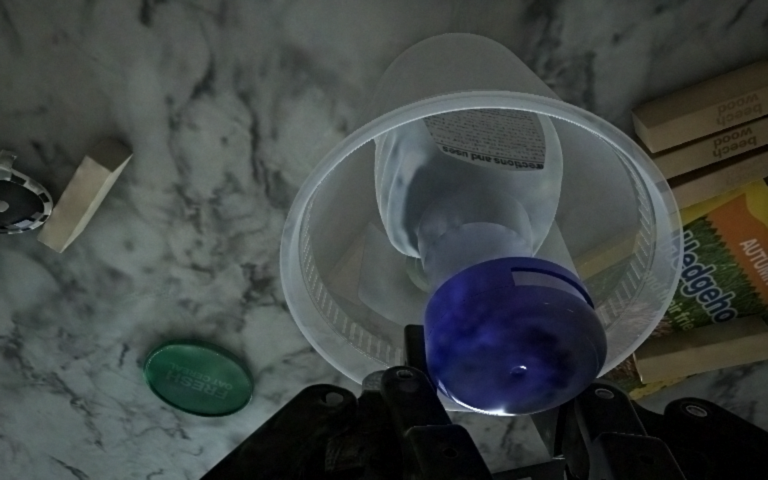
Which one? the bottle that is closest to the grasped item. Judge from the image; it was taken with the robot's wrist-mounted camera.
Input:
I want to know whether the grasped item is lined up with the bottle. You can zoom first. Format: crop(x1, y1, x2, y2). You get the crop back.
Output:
crop(400, 150, 650, 400)
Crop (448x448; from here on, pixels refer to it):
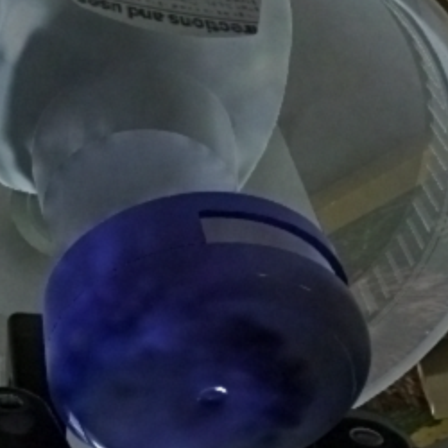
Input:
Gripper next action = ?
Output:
Swing the grasped item's back end 2.4° left and 3.8° to the near side, pivoting on its leading end. Shift the grasped item 5.0 mm left. Then slide it straight on.
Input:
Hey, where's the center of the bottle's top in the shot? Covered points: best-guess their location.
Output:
(139, 210)
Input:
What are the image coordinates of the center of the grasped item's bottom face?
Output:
(189, 303)
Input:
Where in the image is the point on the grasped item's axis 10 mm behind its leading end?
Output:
(203, 361)
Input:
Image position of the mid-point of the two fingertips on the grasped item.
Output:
(126, 363)
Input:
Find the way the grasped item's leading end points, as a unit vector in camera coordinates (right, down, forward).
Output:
[0.01, -0.61, 0.79]
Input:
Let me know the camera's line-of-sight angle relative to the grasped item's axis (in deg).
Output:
47.7
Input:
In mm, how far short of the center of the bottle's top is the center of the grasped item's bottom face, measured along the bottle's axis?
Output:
22.2 mm
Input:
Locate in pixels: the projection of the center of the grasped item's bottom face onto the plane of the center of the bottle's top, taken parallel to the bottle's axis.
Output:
(171, 204)
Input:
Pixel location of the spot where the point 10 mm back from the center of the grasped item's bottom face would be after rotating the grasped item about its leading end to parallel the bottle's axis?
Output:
(199, 358)
